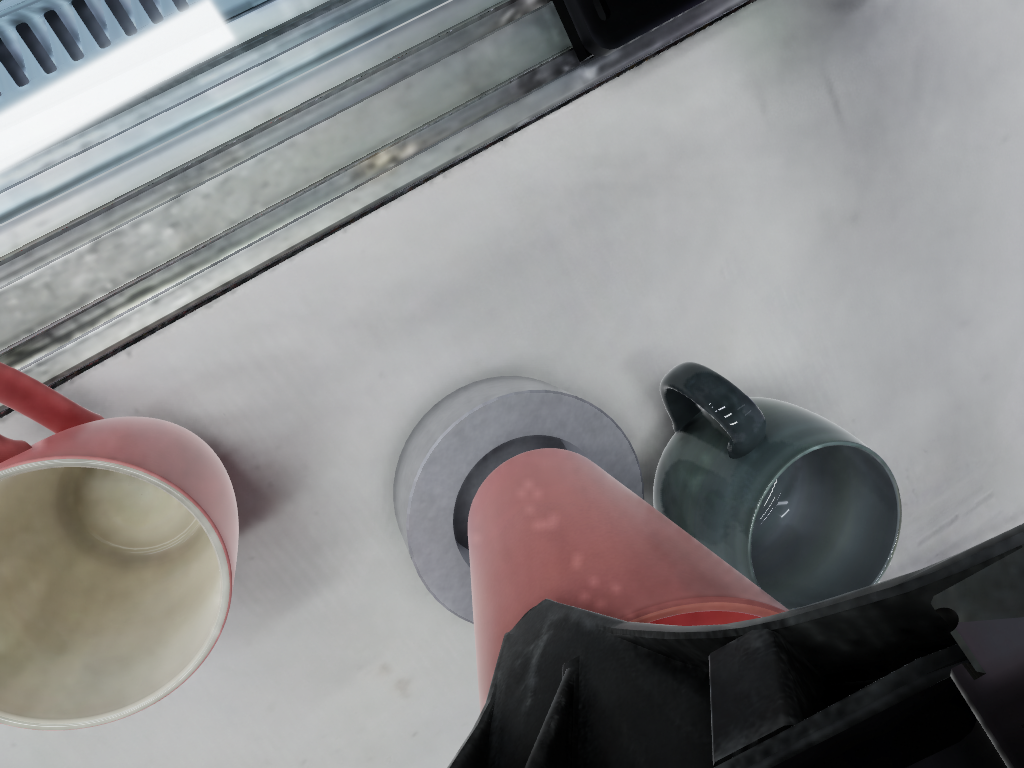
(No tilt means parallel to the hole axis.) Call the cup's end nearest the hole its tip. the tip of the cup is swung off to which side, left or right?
right
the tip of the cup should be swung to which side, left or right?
left
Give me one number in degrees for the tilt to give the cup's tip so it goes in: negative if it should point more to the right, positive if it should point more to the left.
+6°
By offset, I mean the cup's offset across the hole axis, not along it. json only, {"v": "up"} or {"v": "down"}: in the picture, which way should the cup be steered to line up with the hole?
{"v": "down"}
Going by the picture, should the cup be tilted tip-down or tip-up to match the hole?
tip-down
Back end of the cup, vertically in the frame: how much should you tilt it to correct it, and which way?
6°, up
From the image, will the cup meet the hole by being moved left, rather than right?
No
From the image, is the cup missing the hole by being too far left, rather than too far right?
Yes
